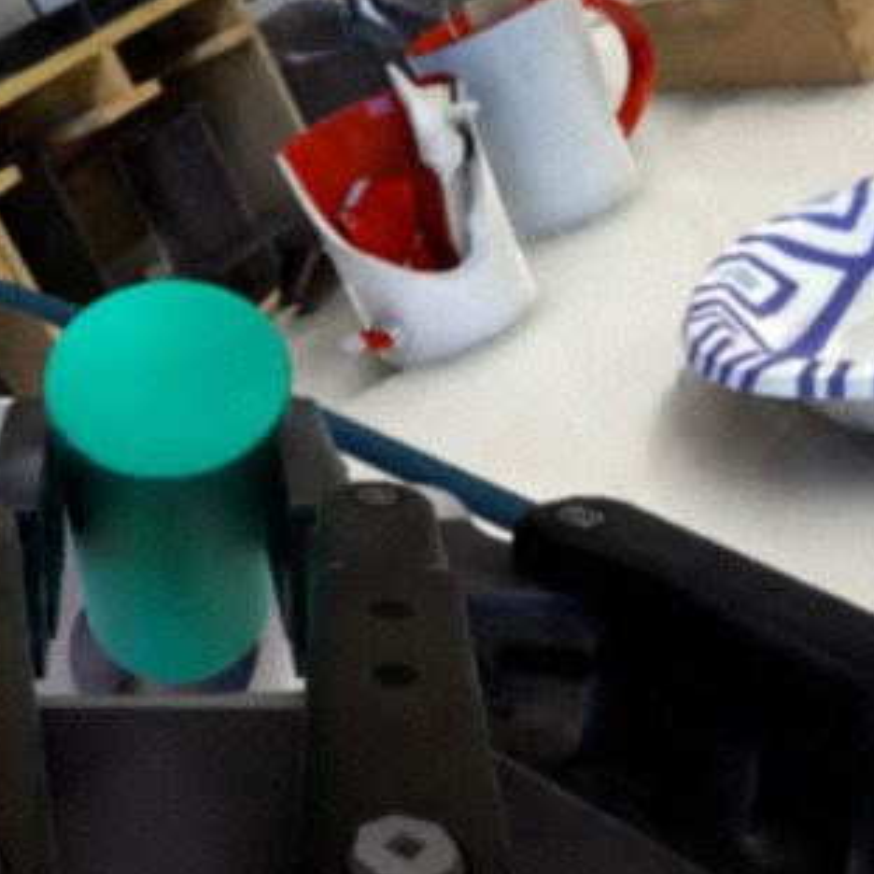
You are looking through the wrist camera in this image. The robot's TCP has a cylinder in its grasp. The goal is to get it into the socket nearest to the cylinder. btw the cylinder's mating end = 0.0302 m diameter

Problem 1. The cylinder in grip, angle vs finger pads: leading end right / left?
Right

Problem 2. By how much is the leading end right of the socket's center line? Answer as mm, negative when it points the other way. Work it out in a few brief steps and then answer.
Leading end at [178, 594], socket at [163, 642]
Gap along the axis ≈ 14.2 mm
Pushed straight in, it lands at [190, 628]
Its miss has a component of 30.4 px right
Scale that way ≈ 5.93 px/mm
Offset = 30.4 / 5.93 = 5.1 mm
=> +5.1

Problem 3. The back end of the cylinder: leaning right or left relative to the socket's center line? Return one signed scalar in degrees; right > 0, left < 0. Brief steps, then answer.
Leading end at [178, 594]
50 mm back along its center line: [165, 420]
If it were straight, that would be at [123, 431]
The difference has a component of 43.5 px right
At about 7.83 px/mm, that's 43.5 / 7.83 = 5.6 mm
Its back end leans asin(5.6 / 50) = 6° that way, so its leading end points left
=> +6
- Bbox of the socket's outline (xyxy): [69, 554, 259, 739]
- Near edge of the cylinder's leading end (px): [211, 679]
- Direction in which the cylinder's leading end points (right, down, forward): [0.03, 0.62, 0.78]
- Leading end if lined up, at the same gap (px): [149, 608]
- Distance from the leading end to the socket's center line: 5.2 mm
